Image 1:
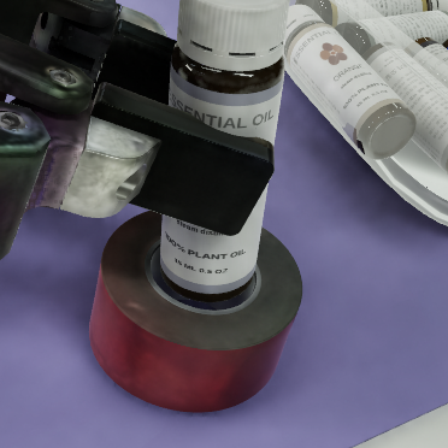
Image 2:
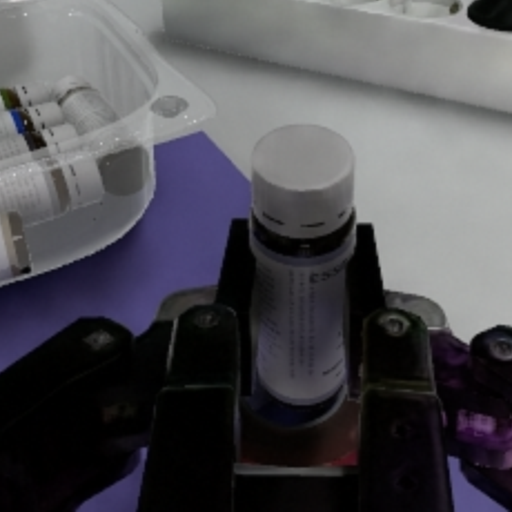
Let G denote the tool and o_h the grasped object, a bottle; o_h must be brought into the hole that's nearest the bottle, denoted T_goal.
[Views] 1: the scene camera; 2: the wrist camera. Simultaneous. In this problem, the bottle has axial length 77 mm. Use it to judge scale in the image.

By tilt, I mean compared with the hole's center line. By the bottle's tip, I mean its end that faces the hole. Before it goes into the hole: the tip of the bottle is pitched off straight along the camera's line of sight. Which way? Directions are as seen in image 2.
Away from the lens

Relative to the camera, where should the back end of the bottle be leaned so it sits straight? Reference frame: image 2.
Away from the camera

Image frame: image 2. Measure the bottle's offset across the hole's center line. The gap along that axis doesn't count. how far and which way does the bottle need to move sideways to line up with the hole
2 mm left

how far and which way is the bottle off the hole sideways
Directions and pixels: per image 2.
2 mm right

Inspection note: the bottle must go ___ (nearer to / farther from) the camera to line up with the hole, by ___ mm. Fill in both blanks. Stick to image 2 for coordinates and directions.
Nearer to, 1 mm

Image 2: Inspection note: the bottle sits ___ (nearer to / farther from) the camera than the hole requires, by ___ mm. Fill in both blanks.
Farther from, 1 mm
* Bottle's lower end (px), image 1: [207, 271]
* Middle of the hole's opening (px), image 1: [203, 271]
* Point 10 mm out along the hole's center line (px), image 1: [210, 242]
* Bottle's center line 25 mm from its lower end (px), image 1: [215, 193]
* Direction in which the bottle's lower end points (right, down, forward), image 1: [-0.14, 0.77, 0.62]
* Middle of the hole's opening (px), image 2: [293, 380]
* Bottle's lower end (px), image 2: [302, 372]
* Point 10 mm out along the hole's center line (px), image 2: [293, 354]
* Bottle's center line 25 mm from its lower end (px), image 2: [302, 314]
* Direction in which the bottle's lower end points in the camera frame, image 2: [0.01, 0.80, 0.61]
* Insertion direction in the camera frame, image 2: [0.00, 0.86, 0.51]
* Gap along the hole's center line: 2 mm
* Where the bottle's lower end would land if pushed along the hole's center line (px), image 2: [301, 378]
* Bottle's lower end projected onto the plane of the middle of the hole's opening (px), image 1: [205, 277]
